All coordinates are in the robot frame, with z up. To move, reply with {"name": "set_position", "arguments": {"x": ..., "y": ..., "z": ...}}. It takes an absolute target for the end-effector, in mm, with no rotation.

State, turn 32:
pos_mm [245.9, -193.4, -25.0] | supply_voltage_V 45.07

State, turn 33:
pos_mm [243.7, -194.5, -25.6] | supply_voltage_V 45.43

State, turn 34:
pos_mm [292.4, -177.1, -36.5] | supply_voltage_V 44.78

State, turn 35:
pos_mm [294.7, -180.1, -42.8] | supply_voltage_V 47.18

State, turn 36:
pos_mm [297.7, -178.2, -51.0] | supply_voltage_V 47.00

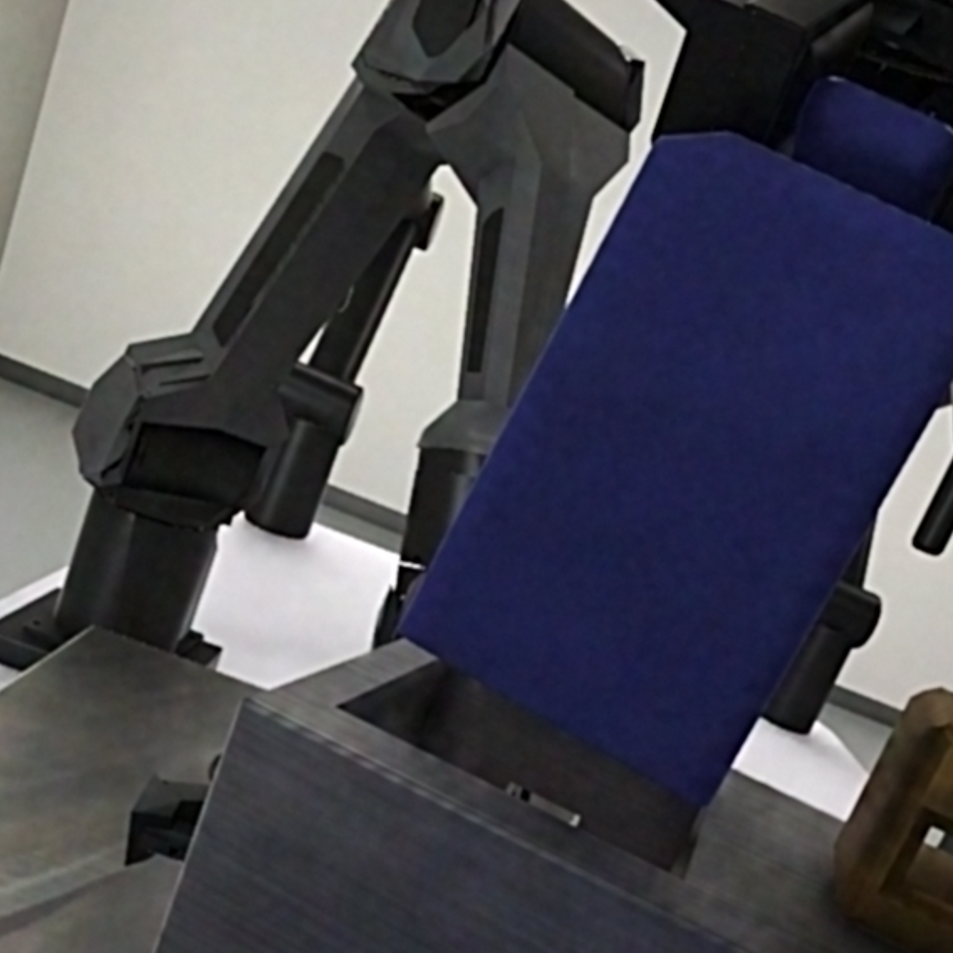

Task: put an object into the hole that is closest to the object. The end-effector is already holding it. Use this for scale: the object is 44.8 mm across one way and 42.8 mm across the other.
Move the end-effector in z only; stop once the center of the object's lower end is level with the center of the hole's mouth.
{"name": "set_position", "arguments": {"x": 297.7, "y": -178.2, "z": -57.4}}
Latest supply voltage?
47.00 V
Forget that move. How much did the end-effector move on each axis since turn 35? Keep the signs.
[3.0, 1.9, -8.2]
